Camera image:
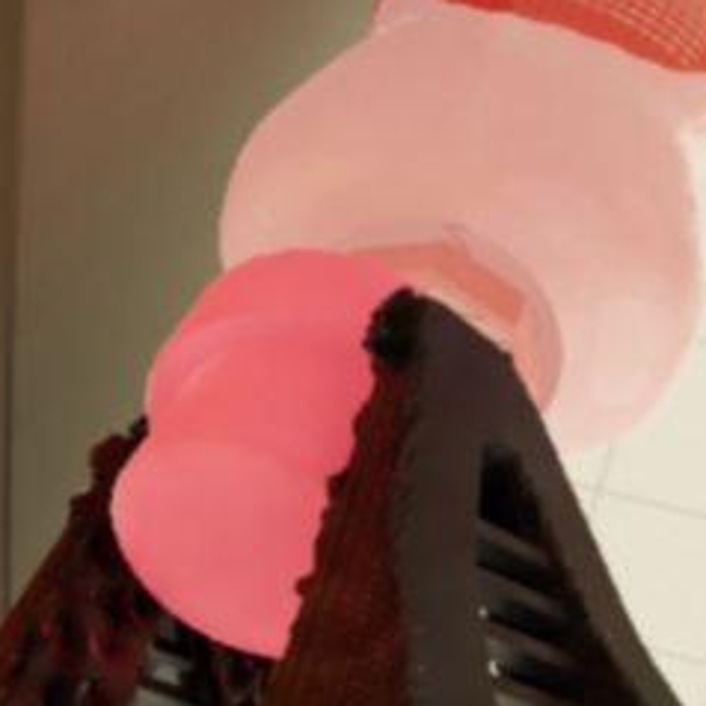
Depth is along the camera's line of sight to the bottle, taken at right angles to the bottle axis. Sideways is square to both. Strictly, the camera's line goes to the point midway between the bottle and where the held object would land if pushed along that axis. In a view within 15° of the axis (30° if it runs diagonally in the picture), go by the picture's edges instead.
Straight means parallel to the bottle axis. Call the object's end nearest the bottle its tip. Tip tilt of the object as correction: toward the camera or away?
As correction, the tip should be tilted 5° away from the camera.
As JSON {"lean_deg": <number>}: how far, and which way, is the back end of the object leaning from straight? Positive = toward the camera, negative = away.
{"lean_deg": -5}
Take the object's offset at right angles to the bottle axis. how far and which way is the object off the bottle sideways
6.2 mm left
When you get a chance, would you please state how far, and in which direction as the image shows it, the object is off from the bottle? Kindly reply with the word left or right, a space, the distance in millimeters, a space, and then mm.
left 6.2 mm
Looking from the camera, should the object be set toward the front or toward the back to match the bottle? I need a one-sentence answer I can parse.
It should be set toward the back.
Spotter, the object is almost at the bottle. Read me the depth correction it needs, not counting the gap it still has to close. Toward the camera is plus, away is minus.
-3.7 mm
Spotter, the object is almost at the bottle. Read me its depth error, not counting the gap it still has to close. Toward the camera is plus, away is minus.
+3.7 mm
